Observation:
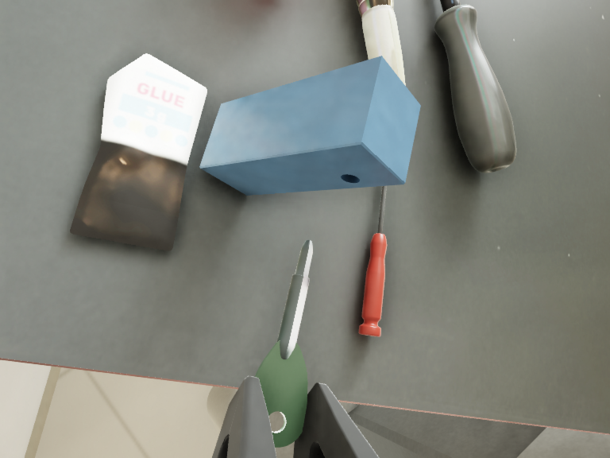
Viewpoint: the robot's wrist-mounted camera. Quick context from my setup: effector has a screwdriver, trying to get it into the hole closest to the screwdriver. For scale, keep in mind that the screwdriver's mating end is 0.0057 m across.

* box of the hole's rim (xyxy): [340, 174, 359, 183]

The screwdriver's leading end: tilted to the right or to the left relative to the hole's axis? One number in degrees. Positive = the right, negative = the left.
-2

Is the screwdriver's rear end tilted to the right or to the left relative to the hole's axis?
right
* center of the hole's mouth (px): (350, 178)
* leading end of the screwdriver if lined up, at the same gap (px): (334, 245)
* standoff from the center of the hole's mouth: 23.6 mm
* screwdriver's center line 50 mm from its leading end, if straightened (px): (268, 400)
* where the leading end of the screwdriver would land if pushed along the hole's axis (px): (325, 175)

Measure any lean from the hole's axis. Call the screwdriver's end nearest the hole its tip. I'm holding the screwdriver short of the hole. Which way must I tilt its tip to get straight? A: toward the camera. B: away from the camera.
A
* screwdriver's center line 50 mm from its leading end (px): (272, 402)
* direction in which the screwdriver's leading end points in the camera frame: [0.21, -0.91, 0.36]

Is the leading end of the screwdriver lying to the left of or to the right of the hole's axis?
left
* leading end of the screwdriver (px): (309, 240)
